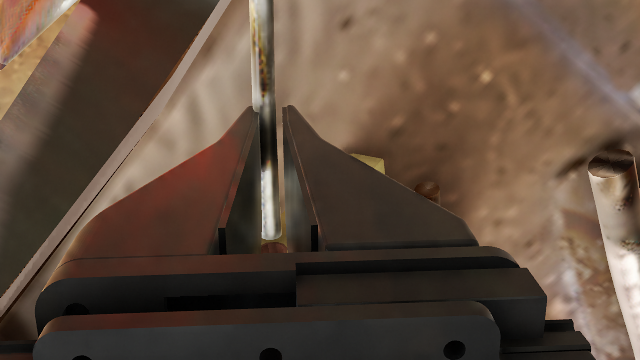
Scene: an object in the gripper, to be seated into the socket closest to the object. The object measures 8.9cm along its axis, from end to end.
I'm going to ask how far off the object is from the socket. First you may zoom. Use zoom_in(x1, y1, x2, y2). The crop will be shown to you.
zoom_in(150, 120, 320, 290)
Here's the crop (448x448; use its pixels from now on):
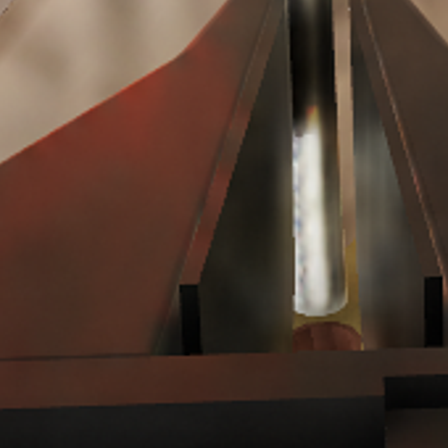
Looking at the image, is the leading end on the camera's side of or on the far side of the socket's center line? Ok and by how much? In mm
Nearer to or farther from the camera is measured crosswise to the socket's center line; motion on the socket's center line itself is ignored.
5.1 mm to the far side
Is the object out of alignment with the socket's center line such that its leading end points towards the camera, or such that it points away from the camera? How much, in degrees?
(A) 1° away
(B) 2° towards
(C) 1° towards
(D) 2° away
B
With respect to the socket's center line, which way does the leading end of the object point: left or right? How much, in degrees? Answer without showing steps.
8° left
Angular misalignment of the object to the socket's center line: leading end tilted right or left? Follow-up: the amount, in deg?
8° left
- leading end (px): (316, 299)
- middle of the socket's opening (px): (320, 345)
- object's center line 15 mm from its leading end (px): (311, 158)
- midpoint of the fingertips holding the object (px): (324, 32)
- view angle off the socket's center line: 53°
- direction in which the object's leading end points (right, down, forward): [0.00, 0.87, 0.49]
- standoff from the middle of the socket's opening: 1.4 mm
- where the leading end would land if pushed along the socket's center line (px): (319, 311)
